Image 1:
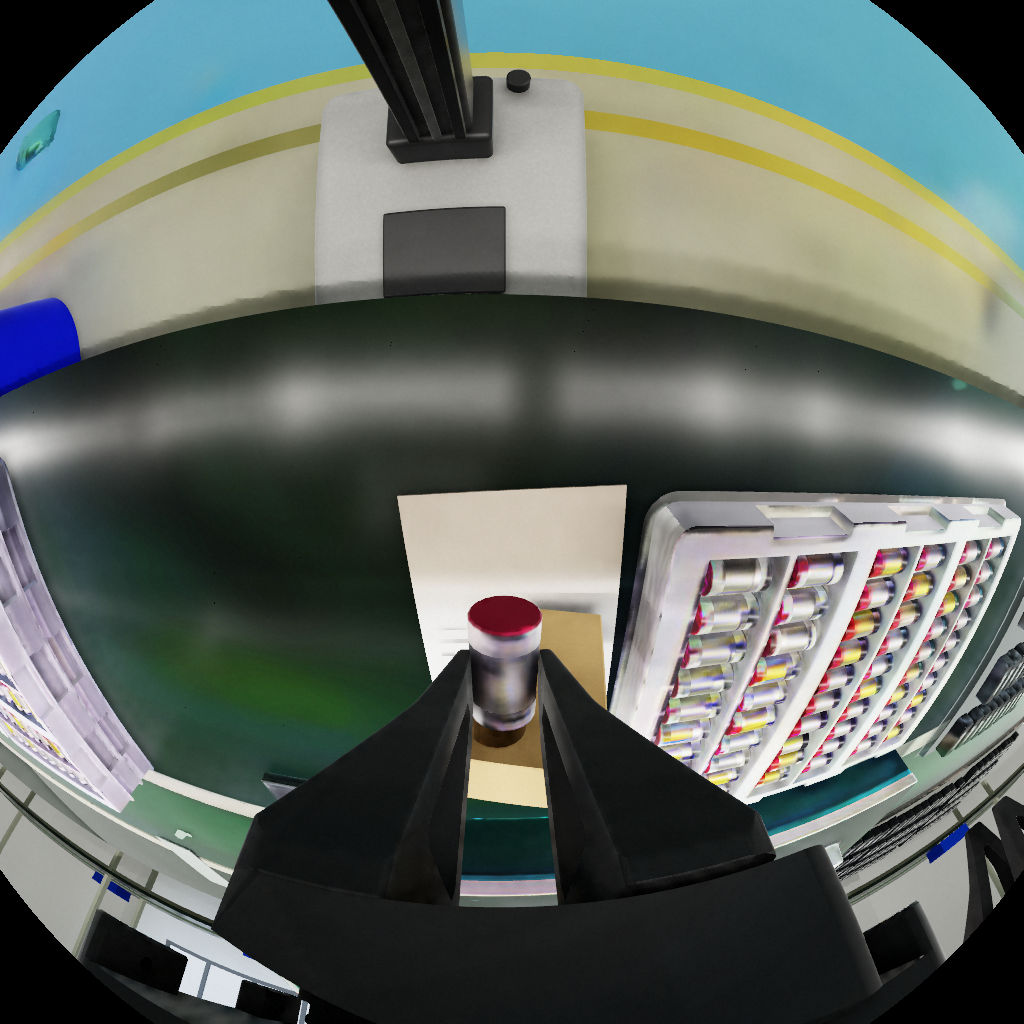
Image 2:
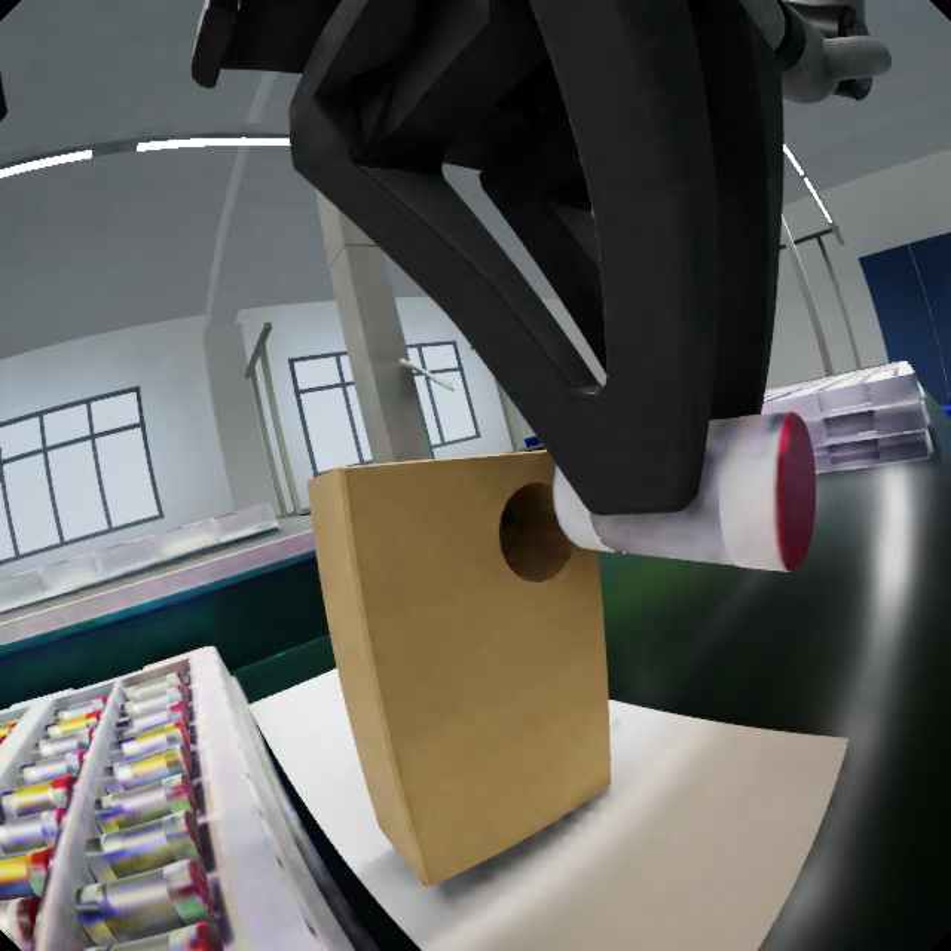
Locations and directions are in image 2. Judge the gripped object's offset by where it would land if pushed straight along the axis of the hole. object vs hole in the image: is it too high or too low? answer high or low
high
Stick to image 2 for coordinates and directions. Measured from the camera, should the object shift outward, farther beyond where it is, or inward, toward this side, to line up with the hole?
Outward
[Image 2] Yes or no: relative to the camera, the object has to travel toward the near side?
No
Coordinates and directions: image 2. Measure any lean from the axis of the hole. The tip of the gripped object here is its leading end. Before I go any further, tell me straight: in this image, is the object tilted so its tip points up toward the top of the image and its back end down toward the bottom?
Yes
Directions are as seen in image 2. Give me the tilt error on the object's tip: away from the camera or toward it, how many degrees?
Toward the camera, 2°
